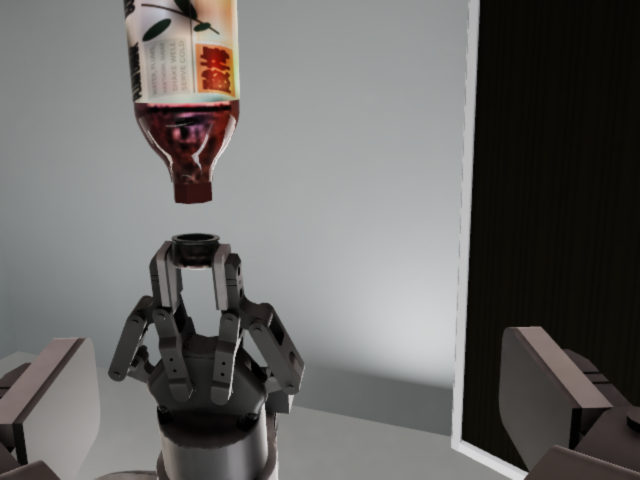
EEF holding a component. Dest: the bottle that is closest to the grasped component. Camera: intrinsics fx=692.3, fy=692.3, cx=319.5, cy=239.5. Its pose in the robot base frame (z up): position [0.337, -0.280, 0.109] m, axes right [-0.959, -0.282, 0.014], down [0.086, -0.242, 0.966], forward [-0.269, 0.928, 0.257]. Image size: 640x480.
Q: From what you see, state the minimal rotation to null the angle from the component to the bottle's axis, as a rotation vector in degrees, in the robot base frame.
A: [-4, -3, 0]
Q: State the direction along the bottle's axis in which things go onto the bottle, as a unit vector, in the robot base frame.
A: [0.00, 0.00, -1.00]
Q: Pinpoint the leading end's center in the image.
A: [195, 237]
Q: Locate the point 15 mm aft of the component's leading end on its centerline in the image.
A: [196, 260]
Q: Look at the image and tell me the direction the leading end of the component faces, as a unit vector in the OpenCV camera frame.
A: [0.02, -0.98, -0.18]
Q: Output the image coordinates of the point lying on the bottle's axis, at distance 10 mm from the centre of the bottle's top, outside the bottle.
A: [194, 216]
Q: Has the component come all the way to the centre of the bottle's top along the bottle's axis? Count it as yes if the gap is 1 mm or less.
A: No
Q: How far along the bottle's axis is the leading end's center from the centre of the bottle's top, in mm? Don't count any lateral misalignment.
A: 23.5 mm
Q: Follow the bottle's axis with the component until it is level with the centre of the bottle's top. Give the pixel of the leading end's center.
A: [193, 200]
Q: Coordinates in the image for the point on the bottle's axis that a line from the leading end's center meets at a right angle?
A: [195, 237]
